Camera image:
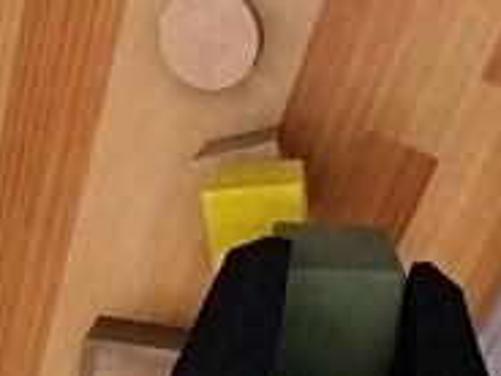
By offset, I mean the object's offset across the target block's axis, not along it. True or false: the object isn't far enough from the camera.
True
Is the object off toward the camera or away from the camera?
toward the camera
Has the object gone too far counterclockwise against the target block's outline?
No
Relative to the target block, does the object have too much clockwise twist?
Yes.
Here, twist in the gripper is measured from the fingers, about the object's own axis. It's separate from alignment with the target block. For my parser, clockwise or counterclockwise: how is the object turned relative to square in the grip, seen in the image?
counterclockwise
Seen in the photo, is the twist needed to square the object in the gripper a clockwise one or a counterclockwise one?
It's a clockwise twist.
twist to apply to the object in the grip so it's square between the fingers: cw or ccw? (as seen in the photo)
cw
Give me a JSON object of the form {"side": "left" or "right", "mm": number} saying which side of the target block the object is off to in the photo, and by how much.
{"side": "right", "mm": 18.4}
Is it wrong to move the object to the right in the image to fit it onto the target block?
Yes
